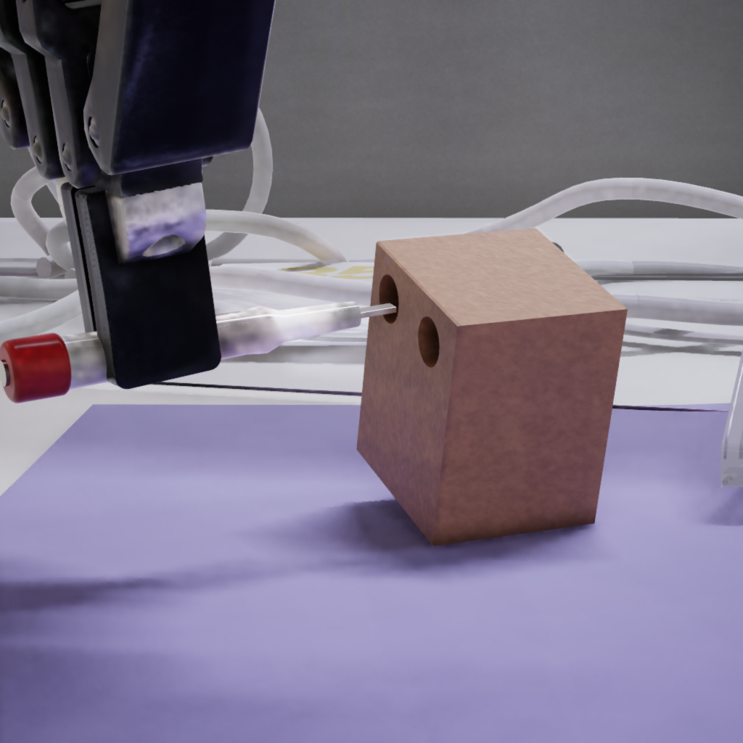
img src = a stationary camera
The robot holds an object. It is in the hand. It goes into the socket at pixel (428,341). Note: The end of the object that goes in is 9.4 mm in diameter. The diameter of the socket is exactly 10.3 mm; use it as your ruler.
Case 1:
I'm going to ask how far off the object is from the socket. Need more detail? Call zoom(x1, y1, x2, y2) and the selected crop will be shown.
zoom(140, 130, 450, 440)
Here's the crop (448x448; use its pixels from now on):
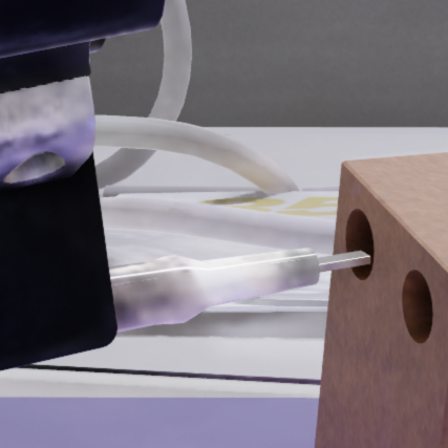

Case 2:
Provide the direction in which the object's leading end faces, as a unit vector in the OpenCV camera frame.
[0.90, -0.16, 0.41]

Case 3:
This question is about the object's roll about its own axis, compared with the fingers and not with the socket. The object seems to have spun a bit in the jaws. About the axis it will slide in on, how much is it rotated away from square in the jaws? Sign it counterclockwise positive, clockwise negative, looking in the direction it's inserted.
-8°

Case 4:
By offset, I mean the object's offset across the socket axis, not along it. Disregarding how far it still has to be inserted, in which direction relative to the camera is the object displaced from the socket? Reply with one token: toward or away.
away

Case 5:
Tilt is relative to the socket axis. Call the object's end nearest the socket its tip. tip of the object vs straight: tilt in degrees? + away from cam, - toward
+2°

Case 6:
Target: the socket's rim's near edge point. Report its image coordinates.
[432, 305]

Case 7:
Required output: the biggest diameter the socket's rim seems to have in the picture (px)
75 px

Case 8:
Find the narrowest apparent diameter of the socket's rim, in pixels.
30 px

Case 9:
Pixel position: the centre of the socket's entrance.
[417, 306]

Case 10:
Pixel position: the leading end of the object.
[366, 257]

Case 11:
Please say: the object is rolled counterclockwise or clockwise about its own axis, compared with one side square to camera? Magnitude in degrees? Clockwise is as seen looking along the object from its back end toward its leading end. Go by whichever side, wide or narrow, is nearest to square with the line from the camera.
clockwise, 20°

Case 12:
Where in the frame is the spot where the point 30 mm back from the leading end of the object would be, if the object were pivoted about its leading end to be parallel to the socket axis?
[162, 276]

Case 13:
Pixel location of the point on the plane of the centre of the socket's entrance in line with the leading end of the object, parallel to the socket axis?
[397, 254]

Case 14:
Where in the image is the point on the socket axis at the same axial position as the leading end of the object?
[385, 309]

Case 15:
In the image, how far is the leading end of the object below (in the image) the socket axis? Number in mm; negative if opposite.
-7.5

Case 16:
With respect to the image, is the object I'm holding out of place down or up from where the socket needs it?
up

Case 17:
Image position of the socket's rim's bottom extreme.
[420, 343]

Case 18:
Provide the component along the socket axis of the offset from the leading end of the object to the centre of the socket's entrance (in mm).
4.8 mm
